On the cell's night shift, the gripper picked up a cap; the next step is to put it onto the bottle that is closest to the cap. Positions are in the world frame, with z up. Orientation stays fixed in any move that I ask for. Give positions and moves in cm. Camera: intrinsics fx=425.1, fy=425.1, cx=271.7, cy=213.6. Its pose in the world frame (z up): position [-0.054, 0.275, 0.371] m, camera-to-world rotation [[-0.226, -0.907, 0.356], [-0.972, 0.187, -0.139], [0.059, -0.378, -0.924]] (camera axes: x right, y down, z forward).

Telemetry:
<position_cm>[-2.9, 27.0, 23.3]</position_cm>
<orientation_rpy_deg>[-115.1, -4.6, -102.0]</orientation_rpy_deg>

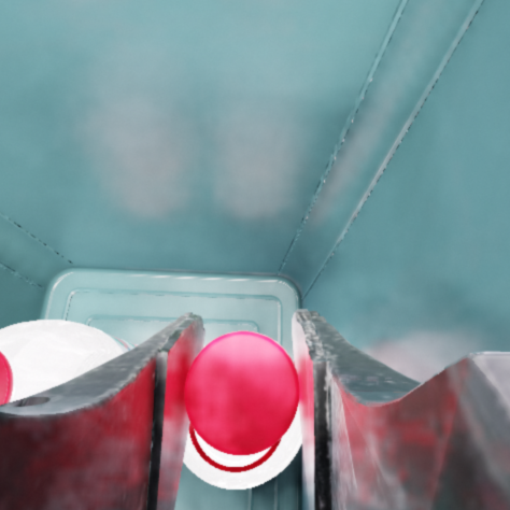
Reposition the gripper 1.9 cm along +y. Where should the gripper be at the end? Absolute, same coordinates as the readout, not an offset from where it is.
[-2.9, 28.9, 23.3]

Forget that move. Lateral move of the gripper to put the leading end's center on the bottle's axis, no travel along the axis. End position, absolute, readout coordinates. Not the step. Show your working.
Now at [-2.9, 27.0, 23.3]
Move by [-0.8, 0.4, 0.0]
x: -2.9 - 0.8 = -3.7
y: 27.0 + 0.4 = 27.4
z: 23.3 + 0.0 = 23.3
Answer: [-3.7, 27.4, 23.3]
